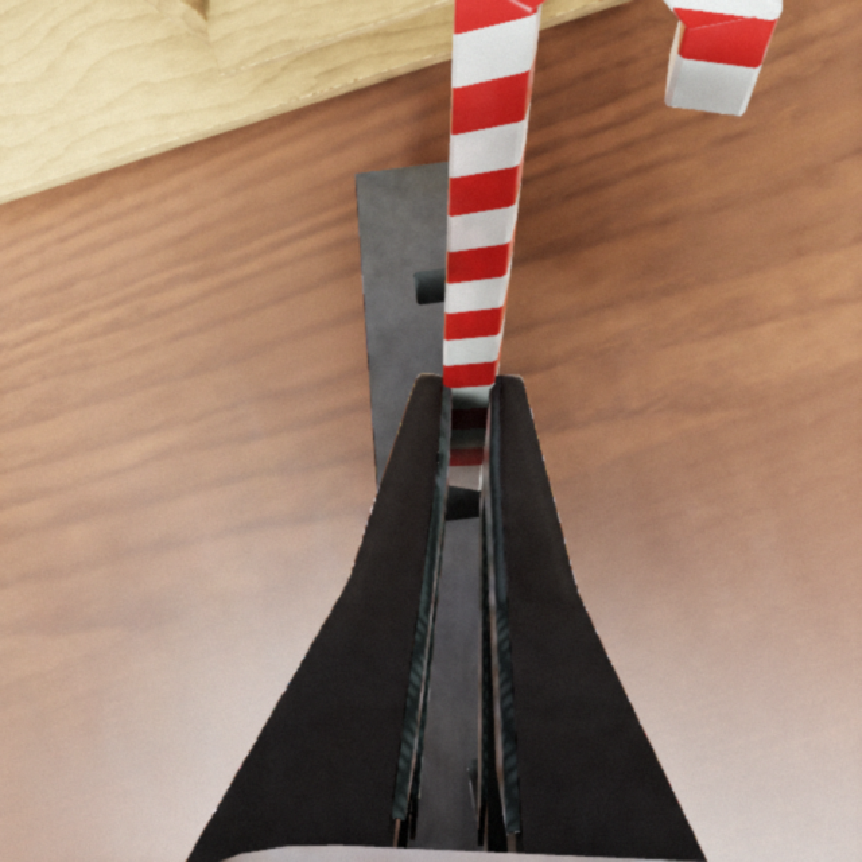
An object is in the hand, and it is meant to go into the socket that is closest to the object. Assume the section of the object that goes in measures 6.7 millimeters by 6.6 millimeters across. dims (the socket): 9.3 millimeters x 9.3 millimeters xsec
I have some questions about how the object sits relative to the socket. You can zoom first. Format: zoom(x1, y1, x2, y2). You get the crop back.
zoom(250, 250, 710, 710)
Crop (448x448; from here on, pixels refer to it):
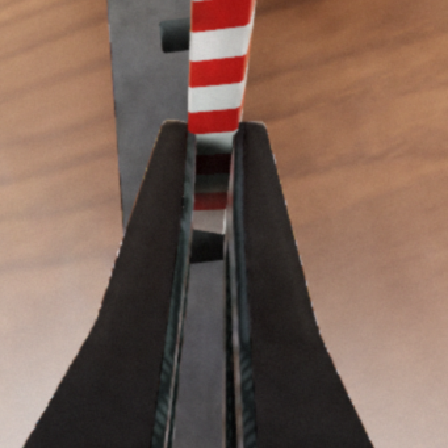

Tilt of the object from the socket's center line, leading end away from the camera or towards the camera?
away

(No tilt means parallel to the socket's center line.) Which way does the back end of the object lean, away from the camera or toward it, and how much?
Toward the camera, 6 degrees.

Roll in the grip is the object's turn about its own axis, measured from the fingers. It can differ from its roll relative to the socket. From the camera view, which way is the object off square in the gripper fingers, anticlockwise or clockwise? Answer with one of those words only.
clockwise

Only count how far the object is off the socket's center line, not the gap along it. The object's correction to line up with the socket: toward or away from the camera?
Away

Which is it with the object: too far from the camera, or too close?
Too close to the camera, 9.7 mm.

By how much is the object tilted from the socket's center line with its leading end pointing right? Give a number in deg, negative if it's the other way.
-5

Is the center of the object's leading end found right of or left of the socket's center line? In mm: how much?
right, 0.5 mm

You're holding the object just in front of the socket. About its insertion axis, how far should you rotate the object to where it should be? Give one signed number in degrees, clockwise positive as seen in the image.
-16°

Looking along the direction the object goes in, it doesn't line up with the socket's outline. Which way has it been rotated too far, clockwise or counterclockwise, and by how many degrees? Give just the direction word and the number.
clockwise 16

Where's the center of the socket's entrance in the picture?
[208, 239]

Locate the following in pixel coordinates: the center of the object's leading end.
[208, 213]

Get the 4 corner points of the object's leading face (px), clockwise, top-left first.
[191, 192], [232, 199], [225, 236], [183, 228]

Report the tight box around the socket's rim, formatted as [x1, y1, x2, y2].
[180, 215, 236, 264]

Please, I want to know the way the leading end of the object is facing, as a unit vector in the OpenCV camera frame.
[-0.01, 0.48, 0.88]

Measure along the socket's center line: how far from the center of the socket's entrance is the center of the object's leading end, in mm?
23.9 mm

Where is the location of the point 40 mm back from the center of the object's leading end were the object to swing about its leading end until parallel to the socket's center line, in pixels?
[188, 42]

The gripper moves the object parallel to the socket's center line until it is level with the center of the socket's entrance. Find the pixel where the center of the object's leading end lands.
[216, 285]
